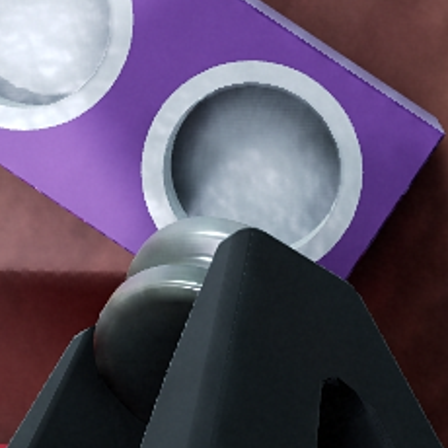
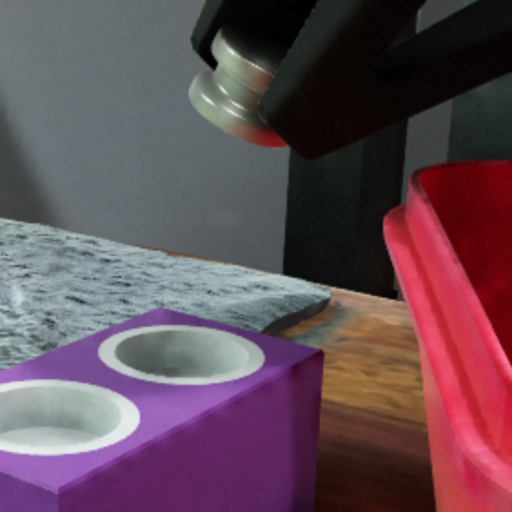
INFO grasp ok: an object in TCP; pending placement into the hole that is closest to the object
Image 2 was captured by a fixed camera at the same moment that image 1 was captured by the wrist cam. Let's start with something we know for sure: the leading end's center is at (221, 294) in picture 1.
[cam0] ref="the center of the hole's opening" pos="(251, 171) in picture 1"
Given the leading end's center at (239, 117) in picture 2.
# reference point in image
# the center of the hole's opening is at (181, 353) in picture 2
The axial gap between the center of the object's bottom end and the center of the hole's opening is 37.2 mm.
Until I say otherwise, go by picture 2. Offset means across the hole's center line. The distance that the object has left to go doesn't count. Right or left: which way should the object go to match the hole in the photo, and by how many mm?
Left, 7.2 mm
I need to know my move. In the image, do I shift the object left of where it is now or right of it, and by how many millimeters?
Left of it, 7.2 mm
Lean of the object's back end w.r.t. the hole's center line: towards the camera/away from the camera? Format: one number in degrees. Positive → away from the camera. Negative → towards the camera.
-11
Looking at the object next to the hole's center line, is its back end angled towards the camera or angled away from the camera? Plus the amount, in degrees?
towards, 11 deg
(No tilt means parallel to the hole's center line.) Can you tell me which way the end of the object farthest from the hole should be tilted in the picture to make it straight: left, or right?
Left
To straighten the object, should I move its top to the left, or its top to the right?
Top to the left
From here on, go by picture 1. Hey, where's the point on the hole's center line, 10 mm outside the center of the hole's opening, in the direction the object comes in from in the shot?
(243, 181)
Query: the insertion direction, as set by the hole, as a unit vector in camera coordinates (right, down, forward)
[0.06, -0.07, 1.00]
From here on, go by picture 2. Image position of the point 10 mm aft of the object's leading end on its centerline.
(270, 58)
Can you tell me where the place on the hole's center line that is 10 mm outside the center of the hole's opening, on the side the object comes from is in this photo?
(183, 292)
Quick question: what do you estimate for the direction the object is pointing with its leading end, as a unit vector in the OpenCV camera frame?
[-0.39, 0.79, 0.48]
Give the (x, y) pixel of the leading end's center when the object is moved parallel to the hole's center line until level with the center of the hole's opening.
(227, 354)
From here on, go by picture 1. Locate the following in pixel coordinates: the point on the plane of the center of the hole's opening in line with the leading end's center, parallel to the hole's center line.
(257, 233)
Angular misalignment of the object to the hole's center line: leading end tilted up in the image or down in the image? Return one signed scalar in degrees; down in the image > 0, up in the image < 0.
-23
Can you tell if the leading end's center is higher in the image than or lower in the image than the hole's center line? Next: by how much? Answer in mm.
lower, 7.2 mm
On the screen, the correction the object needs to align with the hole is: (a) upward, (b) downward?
(a) upward
